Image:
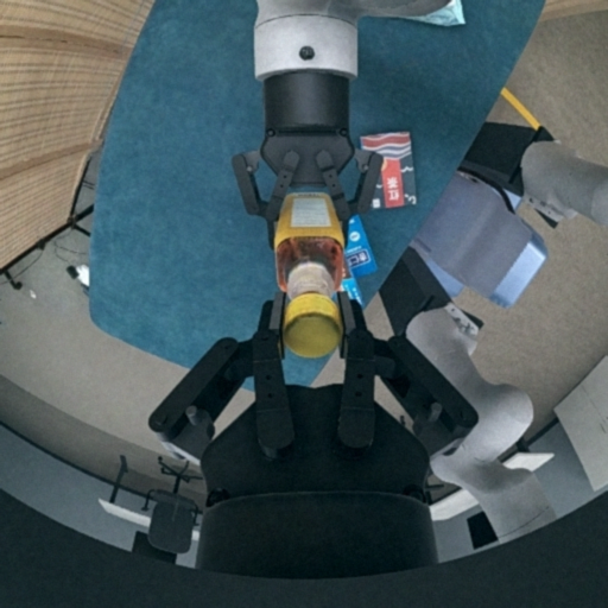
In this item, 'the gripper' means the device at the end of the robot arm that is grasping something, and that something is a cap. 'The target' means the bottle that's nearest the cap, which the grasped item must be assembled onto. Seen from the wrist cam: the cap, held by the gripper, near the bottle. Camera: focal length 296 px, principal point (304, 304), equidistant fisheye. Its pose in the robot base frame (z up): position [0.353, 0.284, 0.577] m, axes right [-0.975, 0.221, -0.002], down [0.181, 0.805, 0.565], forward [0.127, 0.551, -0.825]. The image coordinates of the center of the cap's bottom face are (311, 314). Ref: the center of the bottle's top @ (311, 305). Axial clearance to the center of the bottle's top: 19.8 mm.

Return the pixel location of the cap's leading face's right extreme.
(338, 313)
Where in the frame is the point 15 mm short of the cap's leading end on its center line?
(312, 331)
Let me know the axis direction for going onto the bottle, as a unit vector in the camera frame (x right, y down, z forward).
[0.00, -0.57, 0.83]
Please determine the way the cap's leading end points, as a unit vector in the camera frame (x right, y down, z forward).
[0.00, -0.57, 0.82]
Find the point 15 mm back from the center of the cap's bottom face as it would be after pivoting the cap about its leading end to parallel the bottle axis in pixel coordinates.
(312, 331)
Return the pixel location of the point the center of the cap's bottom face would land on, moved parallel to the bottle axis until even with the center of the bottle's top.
(311, 296)
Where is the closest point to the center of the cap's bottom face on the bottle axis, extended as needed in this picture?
(312, 323)
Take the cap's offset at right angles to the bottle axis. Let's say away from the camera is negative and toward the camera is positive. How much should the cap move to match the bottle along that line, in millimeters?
-7 mm
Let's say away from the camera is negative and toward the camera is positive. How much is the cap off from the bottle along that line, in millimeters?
+7 mm
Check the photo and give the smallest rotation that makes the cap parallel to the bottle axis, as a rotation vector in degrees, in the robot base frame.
[1, 0, 0]
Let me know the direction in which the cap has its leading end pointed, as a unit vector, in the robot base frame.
[0.00, -0.01, -1.00]
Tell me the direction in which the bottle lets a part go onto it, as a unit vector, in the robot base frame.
[0.00, 0.00, -1.00]
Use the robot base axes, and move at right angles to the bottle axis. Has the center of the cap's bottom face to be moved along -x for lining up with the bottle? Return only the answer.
no
